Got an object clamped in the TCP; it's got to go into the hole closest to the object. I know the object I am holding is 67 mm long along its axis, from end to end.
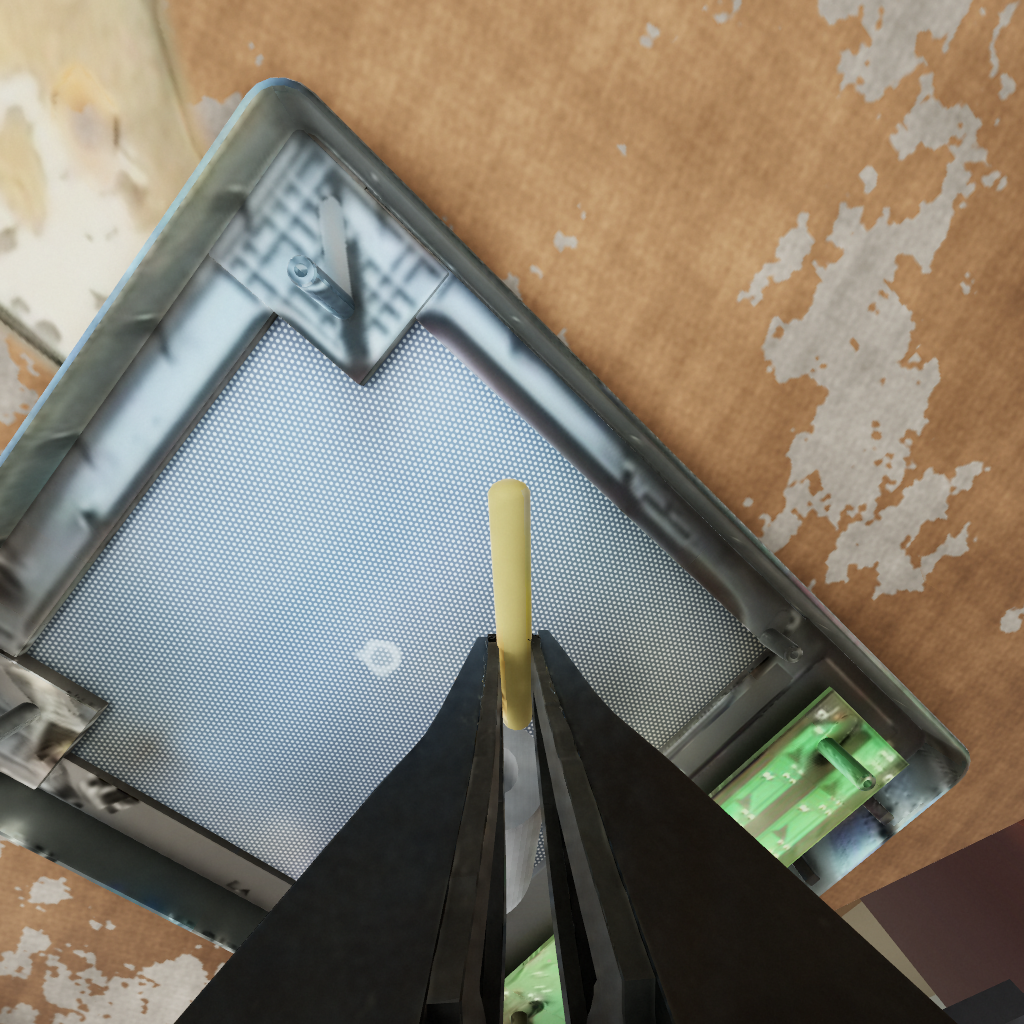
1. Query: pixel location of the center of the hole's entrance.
(495, 768)

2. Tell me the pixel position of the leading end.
(517, 720)

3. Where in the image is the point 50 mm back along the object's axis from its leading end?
(511, 560)

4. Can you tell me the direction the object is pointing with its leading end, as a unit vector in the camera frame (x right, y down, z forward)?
[0.03, 0.90, 0.44]

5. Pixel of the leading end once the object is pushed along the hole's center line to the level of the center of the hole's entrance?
(513, 757)

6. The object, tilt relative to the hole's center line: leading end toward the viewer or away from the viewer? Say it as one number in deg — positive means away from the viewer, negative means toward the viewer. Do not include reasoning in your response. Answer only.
+1

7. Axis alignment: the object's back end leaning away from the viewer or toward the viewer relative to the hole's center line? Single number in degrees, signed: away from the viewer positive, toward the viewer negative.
-1

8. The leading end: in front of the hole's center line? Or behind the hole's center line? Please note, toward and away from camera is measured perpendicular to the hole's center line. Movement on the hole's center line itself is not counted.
behind

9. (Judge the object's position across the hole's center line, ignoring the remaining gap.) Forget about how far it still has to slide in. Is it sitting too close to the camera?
No

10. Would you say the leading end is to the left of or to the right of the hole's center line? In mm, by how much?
right, 4.7 mm

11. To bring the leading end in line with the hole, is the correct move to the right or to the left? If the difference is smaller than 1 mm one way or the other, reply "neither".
left

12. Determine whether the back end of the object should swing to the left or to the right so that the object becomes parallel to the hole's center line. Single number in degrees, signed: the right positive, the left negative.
+5
